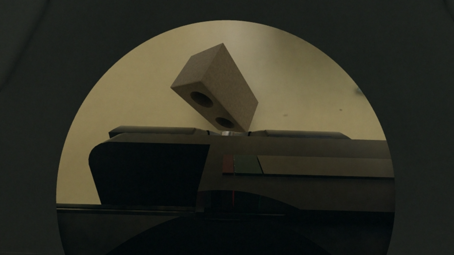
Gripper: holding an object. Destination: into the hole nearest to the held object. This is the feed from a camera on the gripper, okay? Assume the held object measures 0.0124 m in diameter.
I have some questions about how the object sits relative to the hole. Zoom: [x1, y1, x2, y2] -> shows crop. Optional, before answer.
[170, 80, 270, 180]
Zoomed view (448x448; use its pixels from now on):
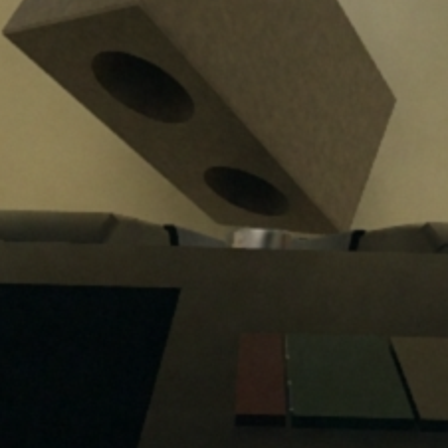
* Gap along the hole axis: 0.7 cm
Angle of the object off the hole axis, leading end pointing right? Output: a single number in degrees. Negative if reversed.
-22
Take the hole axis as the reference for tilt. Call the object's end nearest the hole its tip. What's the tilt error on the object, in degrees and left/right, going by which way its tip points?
22° left
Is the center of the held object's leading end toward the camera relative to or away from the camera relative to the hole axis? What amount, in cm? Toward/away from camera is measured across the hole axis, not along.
0.2 cm toward
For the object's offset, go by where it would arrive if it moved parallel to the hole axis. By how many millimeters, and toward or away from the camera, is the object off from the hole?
2 mm toward the camera.
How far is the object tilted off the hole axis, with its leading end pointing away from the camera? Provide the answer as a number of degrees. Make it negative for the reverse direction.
-11
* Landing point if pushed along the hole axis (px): (273, 198)
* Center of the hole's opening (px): (246, 192)
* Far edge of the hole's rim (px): (240, 208)
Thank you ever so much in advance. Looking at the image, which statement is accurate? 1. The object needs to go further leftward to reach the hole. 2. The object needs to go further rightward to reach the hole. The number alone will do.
1
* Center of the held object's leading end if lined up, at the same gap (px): (231, 225)
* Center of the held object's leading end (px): (258, 232)
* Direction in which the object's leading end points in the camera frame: [0.02, -0.99, 0.16]
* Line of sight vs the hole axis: 68°
